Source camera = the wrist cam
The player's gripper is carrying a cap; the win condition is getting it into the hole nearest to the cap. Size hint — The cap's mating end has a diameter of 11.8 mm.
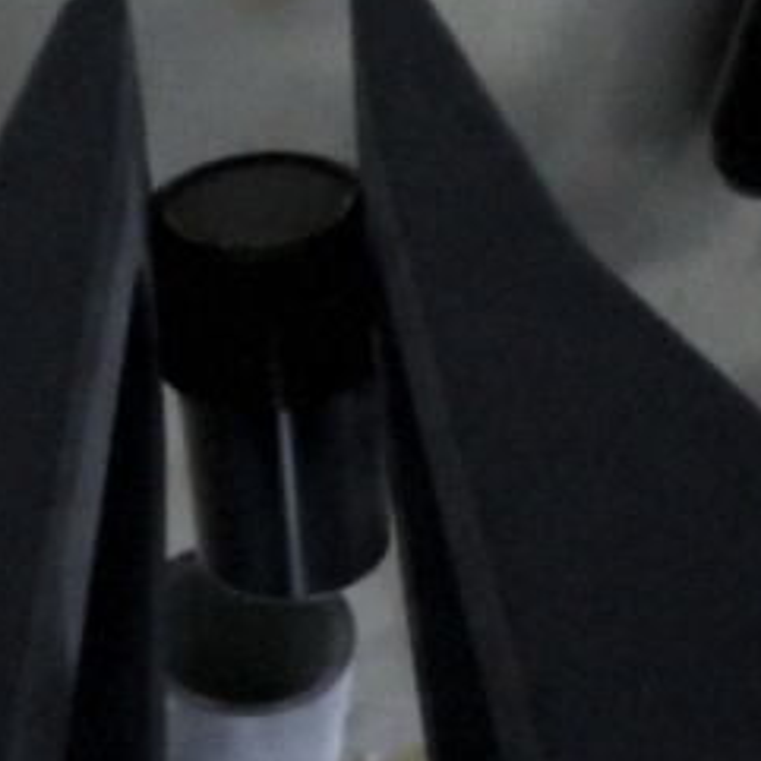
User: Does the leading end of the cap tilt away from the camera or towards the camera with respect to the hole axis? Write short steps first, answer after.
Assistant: If it were straight, the cap would be seen about 43° from end-on
It's seen about 54° from end-on
Its rear end leans 54 - 43 = 11° away from the camera, so its leading end points towards the camera
=> towards
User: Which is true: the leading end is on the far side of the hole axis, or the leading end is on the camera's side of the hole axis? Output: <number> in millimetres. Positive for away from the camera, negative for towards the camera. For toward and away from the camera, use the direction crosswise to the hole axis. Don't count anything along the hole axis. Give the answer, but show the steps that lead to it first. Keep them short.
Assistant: Leading end at (294, 547), hole at (241, 626)
Gap along the axis ≈ 5.0 mm
Pushed straight in, it lands at (287, 603)
Its miss has a component of 28.6 px away from the camera
Scale that way ≈ 12.25 px/mm
Offset = 28.6 / 12.25 = 2.3 mm
=> 2.3
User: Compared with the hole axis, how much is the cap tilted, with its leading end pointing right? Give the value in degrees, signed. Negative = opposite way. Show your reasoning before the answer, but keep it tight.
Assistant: Leading end at (294, 547)
20 mm back along its center line: (264, 258)
If it were straight, that would be at (326, 300)
The difference has a component of 66.7 px left
At about 18.0 px/mm, that's 66.7 / 18.0 = 3.7 mm
Its rear end leans asin(3.7 / 20) = 11° that way, so its leading end points right
=> 11
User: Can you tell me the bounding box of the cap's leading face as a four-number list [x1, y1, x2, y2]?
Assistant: [197, 491, 392, 606]
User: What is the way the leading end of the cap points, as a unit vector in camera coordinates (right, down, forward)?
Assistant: [0.12, 0.85, 0.52]
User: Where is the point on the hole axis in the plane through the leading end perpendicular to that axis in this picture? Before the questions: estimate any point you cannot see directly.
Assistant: (247, 570)
